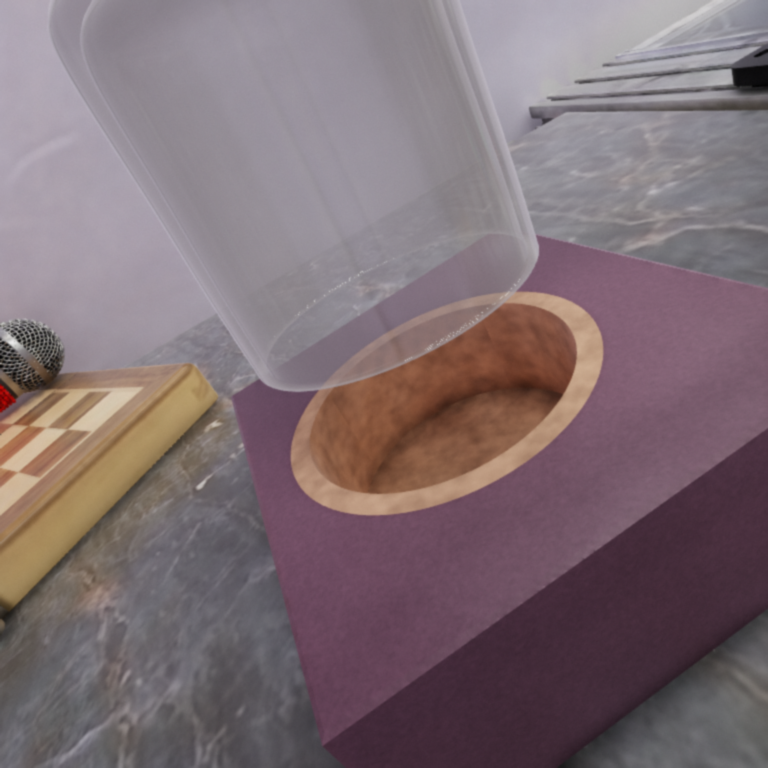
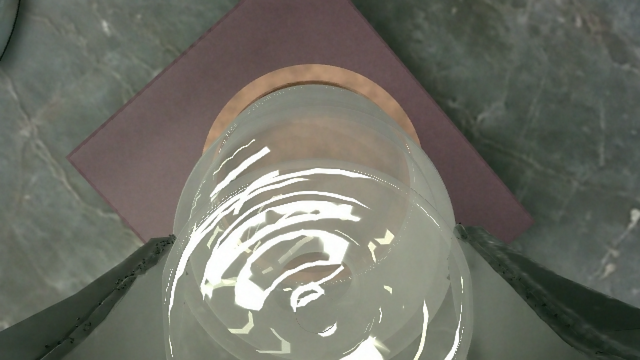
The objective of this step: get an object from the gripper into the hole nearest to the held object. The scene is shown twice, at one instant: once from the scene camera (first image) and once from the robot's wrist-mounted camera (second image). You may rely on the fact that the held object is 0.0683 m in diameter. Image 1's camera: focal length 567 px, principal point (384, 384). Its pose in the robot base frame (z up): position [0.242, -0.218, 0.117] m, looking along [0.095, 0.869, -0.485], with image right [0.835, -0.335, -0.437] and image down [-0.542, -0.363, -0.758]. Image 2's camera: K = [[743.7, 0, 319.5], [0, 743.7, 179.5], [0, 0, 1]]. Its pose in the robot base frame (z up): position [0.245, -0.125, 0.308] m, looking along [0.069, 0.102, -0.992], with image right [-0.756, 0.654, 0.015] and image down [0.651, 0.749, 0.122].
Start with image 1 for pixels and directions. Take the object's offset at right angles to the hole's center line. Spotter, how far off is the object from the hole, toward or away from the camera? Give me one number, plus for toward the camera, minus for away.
-0.7 mm
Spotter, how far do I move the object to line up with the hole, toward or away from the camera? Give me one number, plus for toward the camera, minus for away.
+0.7 mm
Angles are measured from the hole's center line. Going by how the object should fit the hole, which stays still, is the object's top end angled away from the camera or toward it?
The top end is angled 3 degrees away from the camera.
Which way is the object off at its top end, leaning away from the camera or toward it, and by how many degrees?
Away from the camera, 3°
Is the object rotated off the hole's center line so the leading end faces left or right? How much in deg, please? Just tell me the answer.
Left, 2°
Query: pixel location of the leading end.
(391, 302)
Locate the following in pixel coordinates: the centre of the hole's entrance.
(433, 384)
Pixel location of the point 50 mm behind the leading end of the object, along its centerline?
(283, 73)
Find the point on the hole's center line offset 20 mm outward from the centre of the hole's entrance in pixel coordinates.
(398, 318)
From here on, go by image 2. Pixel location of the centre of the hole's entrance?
(312, 177)
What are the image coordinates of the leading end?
(313, 188)
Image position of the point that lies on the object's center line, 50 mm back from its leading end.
(314, 227)
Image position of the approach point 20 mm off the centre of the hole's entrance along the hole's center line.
(313, 184)
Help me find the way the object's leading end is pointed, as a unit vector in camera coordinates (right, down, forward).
[-0.01, -0.19, 0.98]
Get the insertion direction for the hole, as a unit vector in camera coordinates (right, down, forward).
[-0.01, -0.12, 0.99]
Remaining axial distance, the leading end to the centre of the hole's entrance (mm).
24.1 mm
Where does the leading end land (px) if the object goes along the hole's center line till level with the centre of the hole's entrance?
(313, 179)
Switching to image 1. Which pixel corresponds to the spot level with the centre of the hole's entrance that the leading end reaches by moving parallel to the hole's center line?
(433, 383)
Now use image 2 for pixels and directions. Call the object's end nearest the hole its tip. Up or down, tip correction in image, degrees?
Down 4°
